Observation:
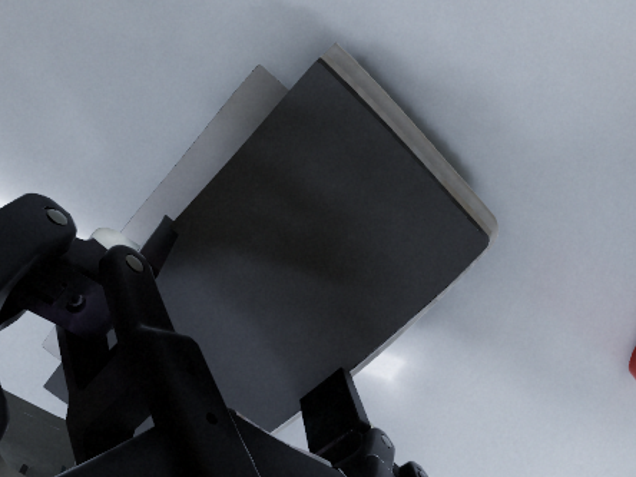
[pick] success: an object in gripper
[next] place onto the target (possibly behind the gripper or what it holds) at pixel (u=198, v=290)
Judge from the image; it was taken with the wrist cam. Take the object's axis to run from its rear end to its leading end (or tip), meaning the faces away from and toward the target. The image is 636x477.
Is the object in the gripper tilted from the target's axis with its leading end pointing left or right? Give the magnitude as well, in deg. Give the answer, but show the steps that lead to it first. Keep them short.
Leading end at [266, 308]
20 mm back along its center line: [269, 337]
If it were straight, that would be at [267, 337]
The difference has a component of 1.3 px right
At about 2.88 px/mm, that's 1.3 / 2.88 = 0.5 mm
Its rear end leans asin(0.5 / 20) = 1° that way, so its leading end points left
Answer: Left, 1°

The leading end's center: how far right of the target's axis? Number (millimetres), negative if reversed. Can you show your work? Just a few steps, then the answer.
Leading end at [266, 308], target at [198, 290]
Gap along the axis ≈ 15.2 mm
Pushed straight on, it lands at [266, 290]
Its miss has a component of 66.9 px right
Scale that way ≈ 2.34 px/mm
Offset = 66.9 / 2.34 = 28.6 mm
Answer: 28.6

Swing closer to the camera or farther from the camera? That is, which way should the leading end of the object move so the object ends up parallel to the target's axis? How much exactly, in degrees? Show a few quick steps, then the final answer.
If it were straight, the object would be seen about 31° from end-on
It's seen about 30° from end-on
Its rear end leans 31 - 30 = 1° closer to the camera, so its leading end points farther from the camera
Answer: Closer, 1°

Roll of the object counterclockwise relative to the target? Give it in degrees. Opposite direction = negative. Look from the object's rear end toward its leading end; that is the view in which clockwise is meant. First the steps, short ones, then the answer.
Across its leading end, its midline runs from [142, 422] to [433, 139]
Matched to the target, that would run from [143, 422] to [433, 138]
So it's rolled about 0°
Answer: 0

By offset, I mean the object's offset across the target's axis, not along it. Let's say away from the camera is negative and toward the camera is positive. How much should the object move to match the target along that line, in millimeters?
-4.8 mm

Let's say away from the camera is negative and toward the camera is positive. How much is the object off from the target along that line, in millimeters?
+4.8 mm
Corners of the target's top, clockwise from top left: [262, 57], [416, 208], [164, 433], [39, 348]
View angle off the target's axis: 29°
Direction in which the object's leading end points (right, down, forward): [0.00, -0.36, 0.93]
